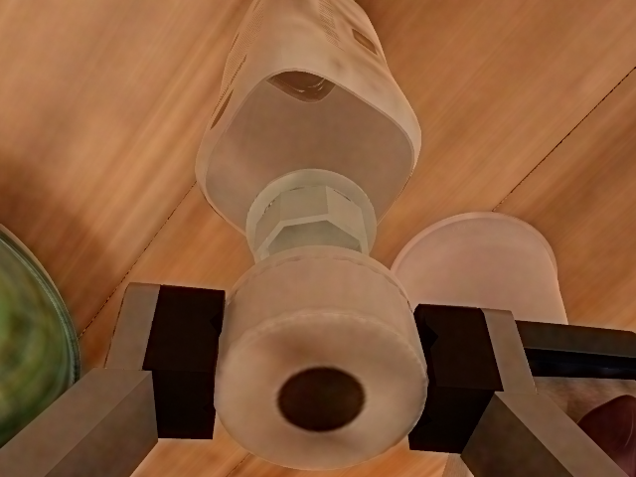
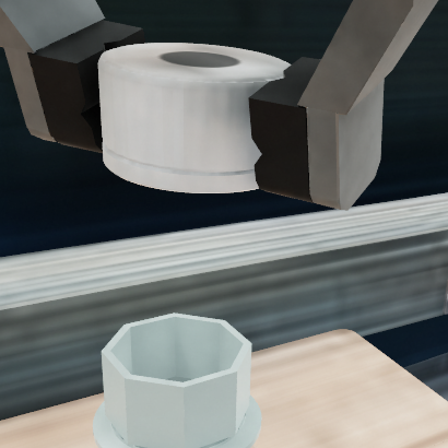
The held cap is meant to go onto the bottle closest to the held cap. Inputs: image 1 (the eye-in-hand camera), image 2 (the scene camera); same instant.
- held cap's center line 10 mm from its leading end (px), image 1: (319, 365)
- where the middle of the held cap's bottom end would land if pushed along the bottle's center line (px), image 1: (312, 229)
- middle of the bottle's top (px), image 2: (179, 346)
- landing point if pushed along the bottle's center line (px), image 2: (200, 324)
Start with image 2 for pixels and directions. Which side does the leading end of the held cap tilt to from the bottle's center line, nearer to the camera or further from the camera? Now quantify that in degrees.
0°
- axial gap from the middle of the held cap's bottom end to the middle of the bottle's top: 31.9 mm
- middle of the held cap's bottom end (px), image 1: (317, 324)
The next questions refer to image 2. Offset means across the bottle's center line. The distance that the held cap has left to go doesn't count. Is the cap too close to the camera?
No.
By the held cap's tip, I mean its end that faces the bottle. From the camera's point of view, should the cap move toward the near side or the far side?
Toward the near side.
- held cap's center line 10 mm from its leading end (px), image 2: (200, 104)
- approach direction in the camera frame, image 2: [-0.10, 0.89, 0.45]
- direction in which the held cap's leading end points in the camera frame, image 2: [-0.10, 0.89, 0.45]
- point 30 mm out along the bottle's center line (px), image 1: (318, 358)
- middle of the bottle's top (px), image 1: (313, 265)
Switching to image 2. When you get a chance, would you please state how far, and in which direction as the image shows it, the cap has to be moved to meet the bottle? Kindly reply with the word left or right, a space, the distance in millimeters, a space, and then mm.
left 3.8 mm
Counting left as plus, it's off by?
-3.8 mm
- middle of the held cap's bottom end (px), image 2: (200, 163)
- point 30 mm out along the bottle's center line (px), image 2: (176, 188)
